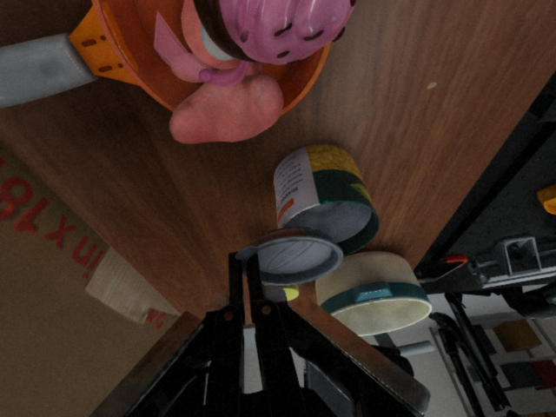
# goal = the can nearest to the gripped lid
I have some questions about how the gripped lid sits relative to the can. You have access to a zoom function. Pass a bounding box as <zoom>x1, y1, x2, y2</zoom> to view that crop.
<zoom>130, 77, 470, 417</zoom>
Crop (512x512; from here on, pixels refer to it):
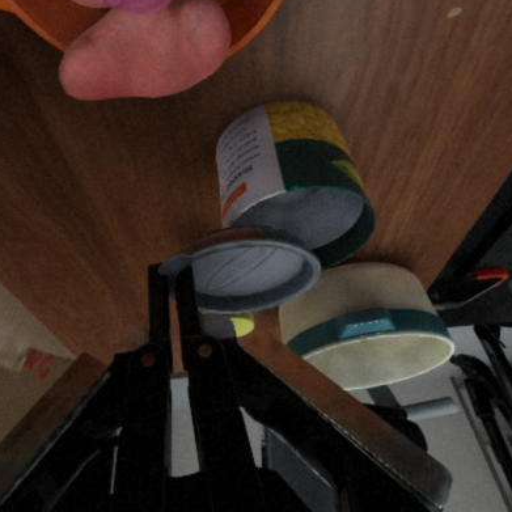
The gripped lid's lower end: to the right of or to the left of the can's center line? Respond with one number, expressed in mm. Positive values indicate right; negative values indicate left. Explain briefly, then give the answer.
Leading end at (240, 264), can at (299, 237)
Gap along the axis ≈ 4.7 mm
Pushed straight in, it lands at (239, 255)
Its miss has a component of 62.5 px left
Scale that way ≈ 2.29 px/mm
Offset = 62.5 / 2.29 = 27.3 mm
Final answer: -27.3
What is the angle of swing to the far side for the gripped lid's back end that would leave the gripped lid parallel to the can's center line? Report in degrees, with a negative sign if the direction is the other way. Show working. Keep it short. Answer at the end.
If it were straight, the gripped lid would be seen about 59° from end-on
It's seen about 60° from end-on
Its back end leans 60 - 59 = 1° to the far side, so its leading end points to the near side
Final answer: -1
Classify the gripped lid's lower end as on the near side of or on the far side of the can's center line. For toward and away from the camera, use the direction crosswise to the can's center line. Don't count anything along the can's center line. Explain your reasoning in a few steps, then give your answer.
Leading end at (240, 264), can at (299, 237)
Gap along the axis ≈ 4.7 mm
Pushed straight in, it lands at (239, 255)
Its miss has a component of 7.7 px to the far side
Scale that way ≈ 1.26 px/mm
Offset = 7.7 / 1.26 = 6.1 mm
Final answer: far side
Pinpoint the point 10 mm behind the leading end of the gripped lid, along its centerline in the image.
(243, 284)
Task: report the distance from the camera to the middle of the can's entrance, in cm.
16.8 cm
